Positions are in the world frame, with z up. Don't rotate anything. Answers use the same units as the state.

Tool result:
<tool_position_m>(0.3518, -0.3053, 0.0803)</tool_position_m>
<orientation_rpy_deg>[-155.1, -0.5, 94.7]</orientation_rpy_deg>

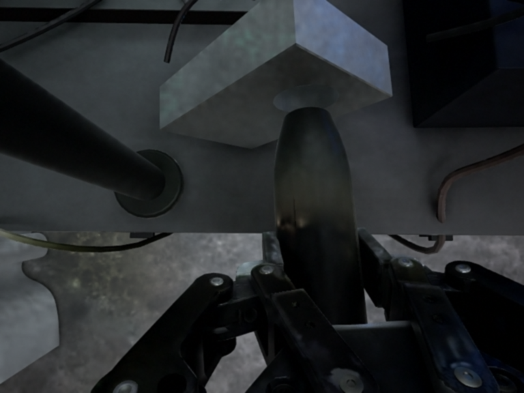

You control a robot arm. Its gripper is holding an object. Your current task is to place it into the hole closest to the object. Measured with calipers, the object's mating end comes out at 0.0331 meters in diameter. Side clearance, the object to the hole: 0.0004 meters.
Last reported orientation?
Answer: [-155.1, -0.5, 94.7]
